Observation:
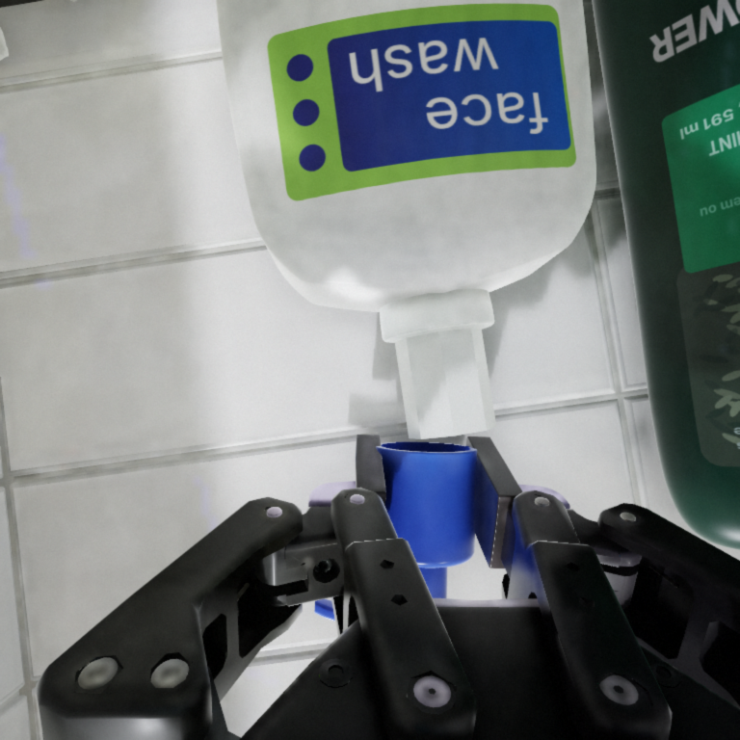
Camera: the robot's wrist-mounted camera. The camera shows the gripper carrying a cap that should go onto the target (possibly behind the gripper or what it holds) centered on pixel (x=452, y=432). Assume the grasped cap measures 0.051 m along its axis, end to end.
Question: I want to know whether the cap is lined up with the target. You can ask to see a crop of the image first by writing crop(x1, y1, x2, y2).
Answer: crop(280, 420, 560, 700)
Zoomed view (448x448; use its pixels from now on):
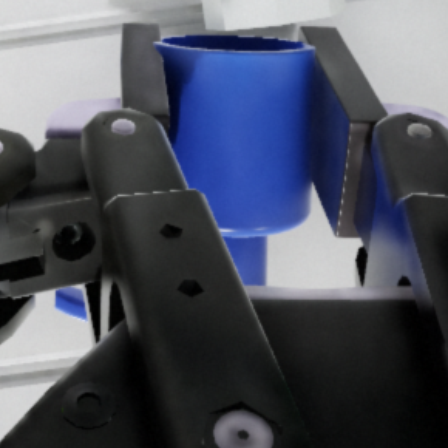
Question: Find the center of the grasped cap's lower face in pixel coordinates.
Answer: (233, 42)
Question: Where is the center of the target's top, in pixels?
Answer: (275, 20)
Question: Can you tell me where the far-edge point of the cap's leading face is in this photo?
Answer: (233, 34)
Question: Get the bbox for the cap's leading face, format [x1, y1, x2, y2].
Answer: [151, 34, 315, 52]
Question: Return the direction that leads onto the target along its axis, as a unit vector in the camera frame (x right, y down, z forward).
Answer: [-0.14, -0.99, 0.05]
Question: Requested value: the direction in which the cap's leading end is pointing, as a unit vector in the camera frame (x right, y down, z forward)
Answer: [0.02, -1.00, 0.03]
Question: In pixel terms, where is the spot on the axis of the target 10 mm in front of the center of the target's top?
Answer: (284, 75)
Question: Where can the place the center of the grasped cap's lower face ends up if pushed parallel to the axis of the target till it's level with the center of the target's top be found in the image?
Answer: (230, 24)
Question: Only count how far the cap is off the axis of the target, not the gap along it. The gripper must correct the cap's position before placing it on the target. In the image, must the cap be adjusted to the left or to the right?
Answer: To the right
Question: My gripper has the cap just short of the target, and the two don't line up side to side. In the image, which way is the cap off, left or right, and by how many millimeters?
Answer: Left, 8 mm
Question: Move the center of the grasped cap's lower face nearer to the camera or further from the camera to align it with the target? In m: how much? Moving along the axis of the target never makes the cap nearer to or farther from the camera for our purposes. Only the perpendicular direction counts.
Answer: Can't tell exactly from this view: somewhere between 0.007 m nearer and 0.008 m further. A closer look or another angle would help.
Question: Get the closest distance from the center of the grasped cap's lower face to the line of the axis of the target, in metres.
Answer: 0.009
